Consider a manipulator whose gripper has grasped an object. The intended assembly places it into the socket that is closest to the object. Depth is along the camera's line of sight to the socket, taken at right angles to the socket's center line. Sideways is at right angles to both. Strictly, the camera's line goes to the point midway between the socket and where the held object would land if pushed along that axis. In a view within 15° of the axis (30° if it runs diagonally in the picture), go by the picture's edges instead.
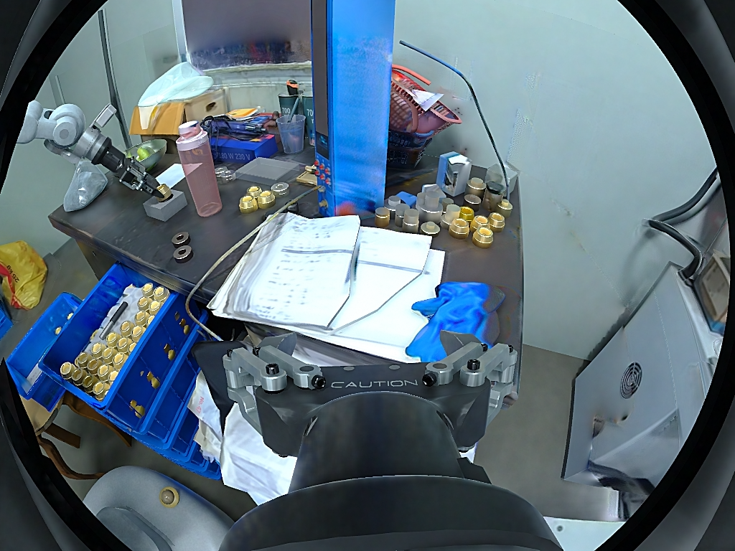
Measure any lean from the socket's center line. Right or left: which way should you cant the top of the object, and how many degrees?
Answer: Right, 9 degrees
